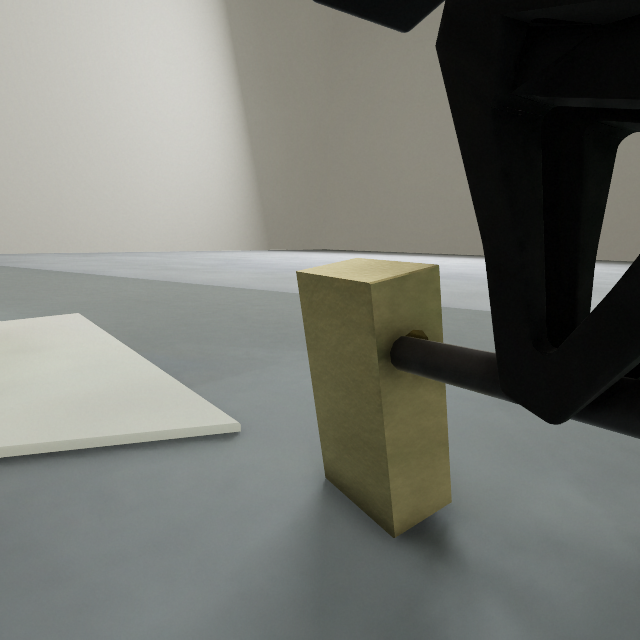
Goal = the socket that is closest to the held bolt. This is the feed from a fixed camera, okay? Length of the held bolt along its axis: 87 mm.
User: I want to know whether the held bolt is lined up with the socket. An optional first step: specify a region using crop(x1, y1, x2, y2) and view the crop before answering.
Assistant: crop(320, 260, 520, 460)
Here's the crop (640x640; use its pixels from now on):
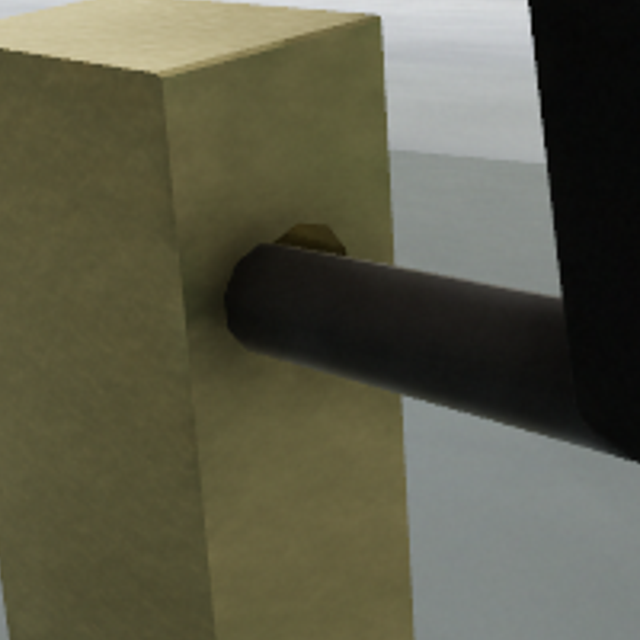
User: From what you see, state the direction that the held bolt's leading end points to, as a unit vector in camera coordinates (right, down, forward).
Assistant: [-0.53, -0.10, 0.84]
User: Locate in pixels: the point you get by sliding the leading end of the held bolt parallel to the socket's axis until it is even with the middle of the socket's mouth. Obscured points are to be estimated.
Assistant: (256, 294)
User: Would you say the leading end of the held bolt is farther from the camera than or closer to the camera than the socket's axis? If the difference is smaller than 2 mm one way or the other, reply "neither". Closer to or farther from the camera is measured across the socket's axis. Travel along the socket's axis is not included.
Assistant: closer
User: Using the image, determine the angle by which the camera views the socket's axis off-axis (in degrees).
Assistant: 46
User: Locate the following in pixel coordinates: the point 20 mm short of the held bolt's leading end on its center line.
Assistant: (425, 335)
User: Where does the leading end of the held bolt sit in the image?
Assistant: (266, 297)
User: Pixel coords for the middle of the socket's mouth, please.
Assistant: (302, 284)
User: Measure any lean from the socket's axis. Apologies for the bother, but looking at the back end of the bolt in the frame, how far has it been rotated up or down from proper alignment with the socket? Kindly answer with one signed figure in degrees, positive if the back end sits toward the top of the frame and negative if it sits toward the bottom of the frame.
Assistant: +4°
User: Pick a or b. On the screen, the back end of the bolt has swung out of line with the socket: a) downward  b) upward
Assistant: b
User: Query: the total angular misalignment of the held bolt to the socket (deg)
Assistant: 4
